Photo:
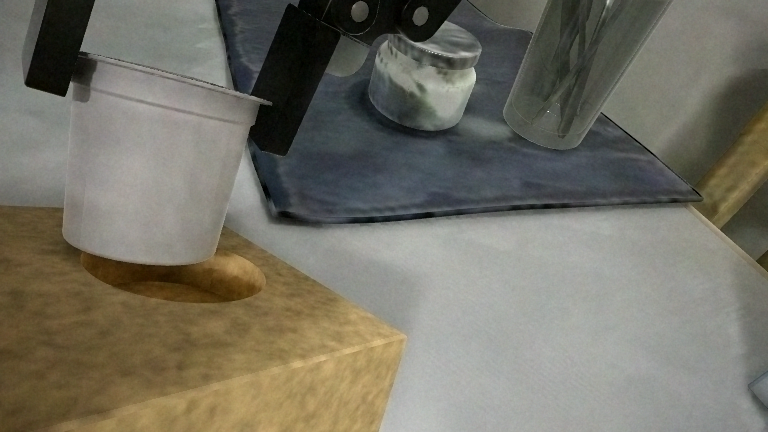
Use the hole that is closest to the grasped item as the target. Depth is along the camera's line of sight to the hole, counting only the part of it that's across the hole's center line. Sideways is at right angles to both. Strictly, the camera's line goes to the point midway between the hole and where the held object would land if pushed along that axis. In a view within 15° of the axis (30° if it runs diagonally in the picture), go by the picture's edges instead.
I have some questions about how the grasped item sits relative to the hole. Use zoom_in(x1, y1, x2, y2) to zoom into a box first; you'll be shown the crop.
zoom_in(0, 0, 380, 380)
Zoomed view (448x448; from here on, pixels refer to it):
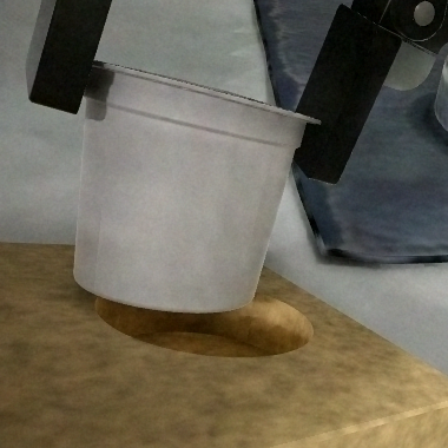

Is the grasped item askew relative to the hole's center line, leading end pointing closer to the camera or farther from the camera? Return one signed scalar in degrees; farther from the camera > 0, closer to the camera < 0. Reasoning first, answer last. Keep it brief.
If it were straight, the grasped item would be seen about 71° from end-on
It's seen about 74° from end-on
Its tail end leans 74 - 71 = 3° farther from the camera, so its leading end points closer to the camera
Answer: -3

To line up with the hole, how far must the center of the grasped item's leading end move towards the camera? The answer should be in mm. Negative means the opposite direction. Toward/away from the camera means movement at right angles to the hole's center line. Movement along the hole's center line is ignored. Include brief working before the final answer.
Leading end at (168, 287), hole at (211, 313)
Gap along the axis ≈ 1.6 mm
Pushed straight in, it lands at (167, 293)
Its miss has a component of 13.2 px farther from the camera
Scale that way ≈ 1.54 px/mm
Offset = 13.2 / 1.54 = 8.6 mm
Answer: +8.6

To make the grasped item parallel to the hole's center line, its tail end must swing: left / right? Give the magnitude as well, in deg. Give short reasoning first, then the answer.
Leading end at (168, 287)
30 mm back along its center line: (192, 157)
If it were straight, that would be at (193, 158)
The difference has a component of 2.0 px left
At about 5.03 px/mm, that's 2.0 / 5.03 = 0.4 mm
Its tail end leans asin(0.4 / 30) = 1° that way, so its leading end points right
Answer: 1° right

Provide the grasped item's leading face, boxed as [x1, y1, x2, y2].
[72, 263, 253, 315]

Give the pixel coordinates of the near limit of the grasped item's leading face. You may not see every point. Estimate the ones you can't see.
(160, 312)

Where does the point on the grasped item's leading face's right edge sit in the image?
(253, 298)

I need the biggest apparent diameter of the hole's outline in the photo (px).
220

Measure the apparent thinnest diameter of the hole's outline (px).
74

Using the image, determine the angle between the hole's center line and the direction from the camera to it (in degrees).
70

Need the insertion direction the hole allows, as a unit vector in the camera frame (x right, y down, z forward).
[-0.27, 0.95, 0.18]

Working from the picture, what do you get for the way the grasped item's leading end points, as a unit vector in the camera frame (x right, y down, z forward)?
[-0.24, 0.96, 0.14]
